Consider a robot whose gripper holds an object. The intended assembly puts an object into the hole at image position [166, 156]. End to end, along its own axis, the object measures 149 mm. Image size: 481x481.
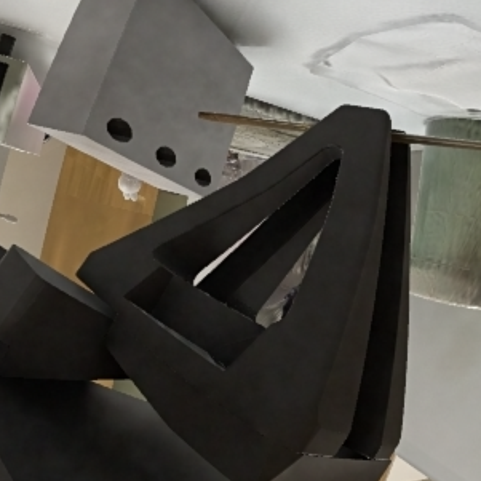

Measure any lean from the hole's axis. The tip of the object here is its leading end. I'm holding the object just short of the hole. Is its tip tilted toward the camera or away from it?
Away from the camera.
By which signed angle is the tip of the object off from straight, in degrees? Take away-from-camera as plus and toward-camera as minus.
+12°
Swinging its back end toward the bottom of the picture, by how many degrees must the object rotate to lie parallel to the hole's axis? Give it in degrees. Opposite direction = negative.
-1
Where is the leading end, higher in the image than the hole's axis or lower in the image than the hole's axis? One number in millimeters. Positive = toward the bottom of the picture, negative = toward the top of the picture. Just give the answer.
-16
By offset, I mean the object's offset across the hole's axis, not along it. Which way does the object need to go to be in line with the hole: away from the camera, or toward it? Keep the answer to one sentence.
It needs to go away from the camera.
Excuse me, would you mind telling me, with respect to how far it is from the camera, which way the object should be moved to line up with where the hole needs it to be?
Farther from the camera
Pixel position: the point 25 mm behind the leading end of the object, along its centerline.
[256, 122]
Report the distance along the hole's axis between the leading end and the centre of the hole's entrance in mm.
17 mm
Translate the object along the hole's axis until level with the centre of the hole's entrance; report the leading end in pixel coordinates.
[161, 110]
